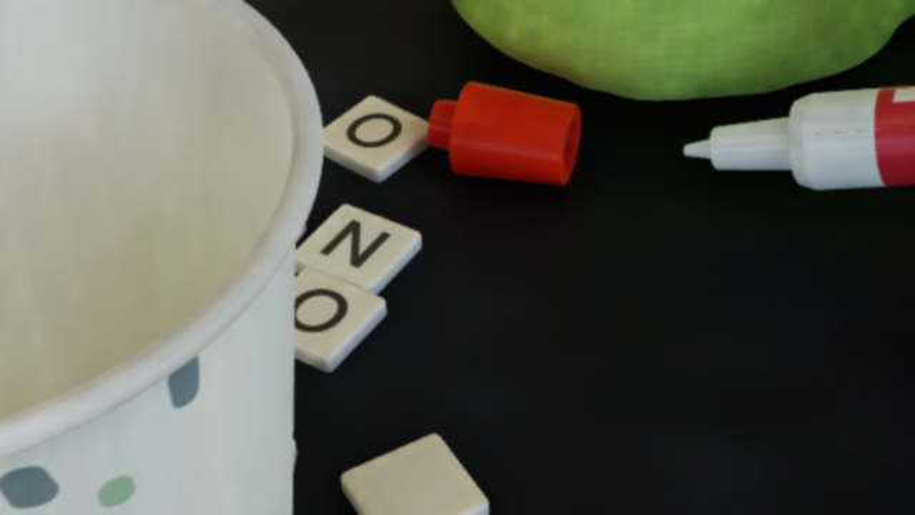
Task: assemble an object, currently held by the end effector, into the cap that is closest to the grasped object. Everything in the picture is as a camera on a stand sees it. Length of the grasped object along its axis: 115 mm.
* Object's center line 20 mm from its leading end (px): (787, 143)
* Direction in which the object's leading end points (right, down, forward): [-0.90, 0.04, 0.43]
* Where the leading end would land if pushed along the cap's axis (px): (570, 132)
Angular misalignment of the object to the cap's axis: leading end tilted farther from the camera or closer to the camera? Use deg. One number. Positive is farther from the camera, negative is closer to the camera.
10
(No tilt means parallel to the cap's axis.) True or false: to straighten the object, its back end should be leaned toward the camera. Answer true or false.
false
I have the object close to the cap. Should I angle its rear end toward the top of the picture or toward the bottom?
Bottom
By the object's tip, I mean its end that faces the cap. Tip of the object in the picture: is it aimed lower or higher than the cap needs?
lower
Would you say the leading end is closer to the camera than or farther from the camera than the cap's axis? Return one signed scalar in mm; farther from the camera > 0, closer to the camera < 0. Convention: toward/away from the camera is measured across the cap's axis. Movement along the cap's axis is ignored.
-2.6
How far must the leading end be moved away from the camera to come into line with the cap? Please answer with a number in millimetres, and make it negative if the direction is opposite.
2.6
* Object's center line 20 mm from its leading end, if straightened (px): (789, 167)
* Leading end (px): (684, 150)
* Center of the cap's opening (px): (570, 145)
